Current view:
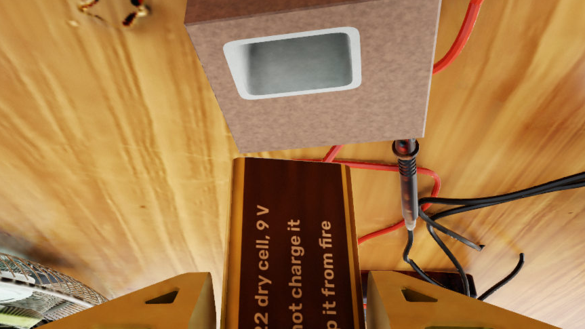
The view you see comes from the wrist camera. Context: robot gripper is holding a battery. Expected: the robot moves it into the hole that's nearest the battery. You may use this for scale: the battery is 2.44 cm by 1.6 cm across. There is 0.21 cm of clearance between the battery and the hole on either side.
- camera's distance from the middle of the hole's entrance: 12.9 cm
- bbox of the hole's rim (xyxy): [230, 30, 353, 96]
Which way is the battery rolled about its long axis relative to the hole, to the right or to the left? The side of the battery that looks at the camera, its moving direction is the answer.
right
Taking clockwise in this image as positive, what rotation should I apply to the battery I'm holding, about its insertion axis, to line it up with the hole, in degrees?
-17.1°
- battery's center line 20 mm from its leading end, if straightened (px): [288, 268]
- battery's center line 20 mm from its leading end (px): [288, 269]
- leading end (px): [286, 176]
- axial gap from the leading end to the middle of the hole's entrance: 33.3 mm
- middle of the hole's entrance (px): [294, 66]
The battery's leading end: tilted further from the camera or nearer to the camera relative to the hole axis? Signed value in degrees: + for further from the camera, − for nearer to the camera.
-0.6
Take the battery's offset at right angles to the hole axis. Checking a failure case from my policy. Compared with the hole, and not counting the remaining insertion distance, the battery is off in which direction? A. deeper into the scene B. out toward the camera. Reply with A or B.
B
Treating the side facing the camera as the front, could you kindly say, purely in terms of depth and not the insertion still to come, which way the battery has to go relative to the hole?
Toward the back
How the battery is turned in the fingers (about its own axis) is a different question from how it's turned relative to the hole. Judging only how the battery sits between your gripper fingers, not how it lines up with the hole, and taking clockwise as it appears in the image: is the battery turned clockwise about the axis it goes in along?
Yes
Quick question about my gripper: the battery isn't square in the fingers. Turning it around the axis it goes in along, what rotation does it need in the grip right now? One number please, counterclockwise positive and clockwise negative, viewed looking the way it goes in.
9.5°
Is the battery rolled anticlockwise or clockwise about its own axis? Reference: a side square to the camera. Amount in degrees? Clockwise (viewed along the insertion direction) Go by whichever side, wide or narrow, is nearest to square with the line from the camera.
8.9 deg clockwise
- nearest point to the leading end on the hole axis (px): [297, 182]
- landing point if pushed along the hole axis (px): [285, 59]
